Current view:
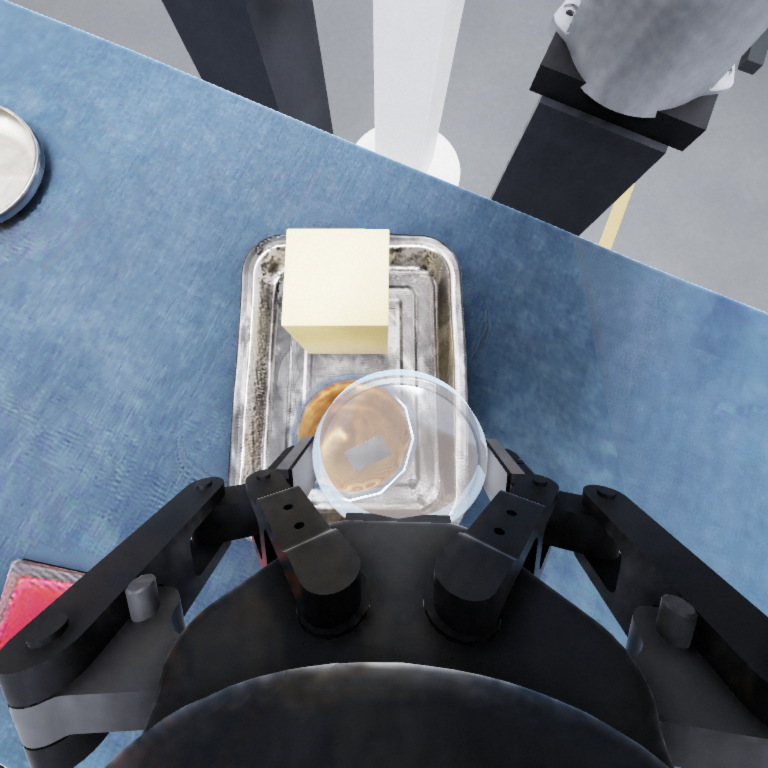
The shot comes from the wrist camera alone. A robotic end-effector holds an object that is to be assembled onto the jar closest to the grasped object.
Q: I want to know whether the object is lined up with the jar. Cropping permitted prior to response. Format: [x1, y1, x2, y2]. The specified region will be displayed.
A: [190, 260, 560, 630]
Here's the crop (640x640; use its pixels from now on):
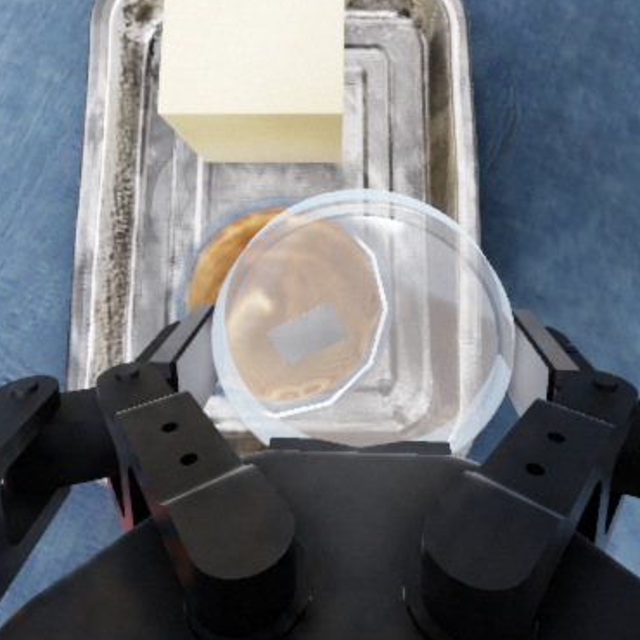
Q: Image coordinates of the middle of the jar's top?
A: (280, 305)
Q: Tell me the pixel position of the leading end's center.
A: (361, 326)
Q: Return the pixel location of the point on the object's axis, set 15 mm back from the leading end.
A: (360, 350)
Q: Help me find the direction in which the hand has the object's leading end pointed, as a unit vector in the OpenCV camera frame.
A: [0.06, -0.21, 0.97]
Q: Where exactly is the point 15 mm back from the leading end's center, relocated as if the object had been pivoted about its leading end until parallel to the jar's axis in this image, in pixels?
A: (364, 330)
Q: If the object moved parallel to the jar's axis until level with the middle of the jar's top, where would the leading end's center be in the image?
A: (355, 320)
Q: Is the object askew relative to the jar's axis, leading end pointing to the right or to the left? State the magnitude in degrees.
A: right, 5°
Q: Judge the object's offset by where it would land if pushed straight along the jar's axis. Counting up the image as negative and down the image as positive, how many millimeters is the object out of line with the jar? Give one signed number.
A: +5.2 mm
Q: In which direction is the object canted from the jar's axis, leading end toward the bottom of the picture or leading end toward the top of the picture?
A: up
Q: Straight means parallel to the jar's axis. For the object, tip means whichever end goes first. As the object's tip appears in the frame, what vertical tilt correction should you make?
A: Tip tilted down
